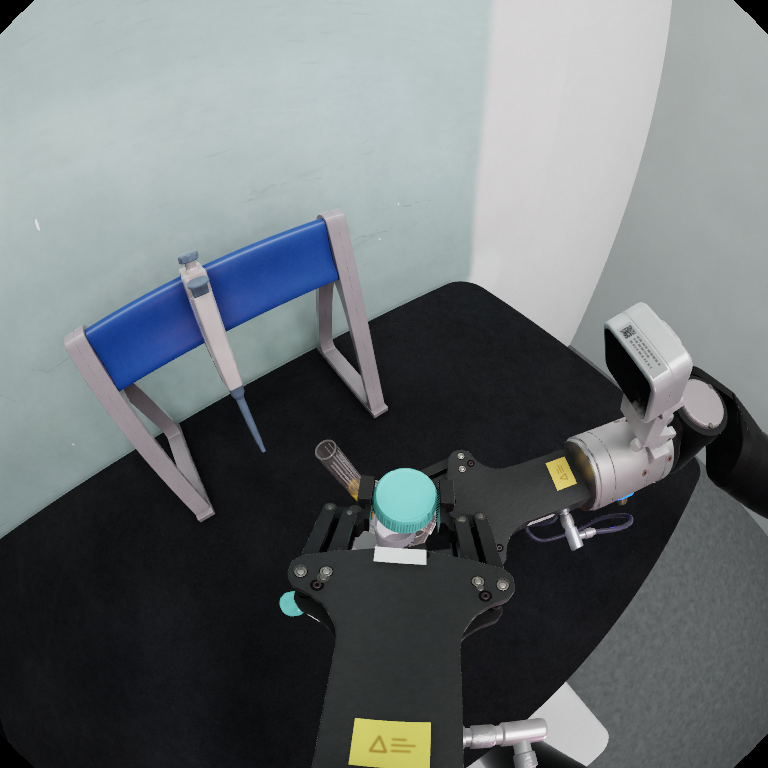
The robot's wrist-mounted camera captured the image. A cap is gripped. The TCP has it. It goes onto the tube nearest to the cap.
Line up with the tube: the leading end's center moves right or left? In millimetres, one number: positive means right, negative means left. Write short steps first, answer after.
Leading end at [404, 504], tube at [395, 520]
Gap along the axis ≈ 27.1 mm
Pushed straight on, it lands at [402, 518]
Its miss has a component of 6.8 px right
Scale that way ≈ 1.62 px/mm
Offset = 6.8 / 1.62 = 4.2 mm
Answer: -4.2
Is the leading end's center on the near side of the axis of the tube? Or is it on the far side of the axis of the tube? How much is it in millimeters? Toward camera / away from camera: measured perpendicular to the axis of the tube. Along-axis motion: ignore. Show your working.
Leading end at [404, 504], tube at [395, 520]
Gap along the axis ≈ 27.1 mm
Pushed straight on, it lands at [402, 518]
Its miss has a component of 2.4 px to the far side
Scale that way ≈ 1.52 px/mm
Offset = 2.4 / 1.52 = 1.6 mm
Answer: far side, 1.6 mm
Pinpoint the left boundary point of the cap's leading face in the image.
[373, 501]
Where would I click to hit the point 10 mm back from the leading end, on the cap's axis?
[405, 497]
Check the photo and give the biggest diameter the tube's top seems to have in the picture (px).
46 px
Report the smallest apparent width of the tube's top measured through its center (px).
42 px
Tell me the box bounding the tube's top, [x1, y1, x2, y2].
[373, 499, 418, 542]
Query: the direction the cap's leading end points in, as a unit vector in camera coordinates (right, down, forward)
[0.00, 0.66, 0.75]
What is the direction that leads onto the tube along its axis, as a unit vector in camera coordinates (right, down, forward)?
[0.01, 0.63, 0.78]
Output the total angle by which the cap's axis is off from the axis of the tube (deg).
3°
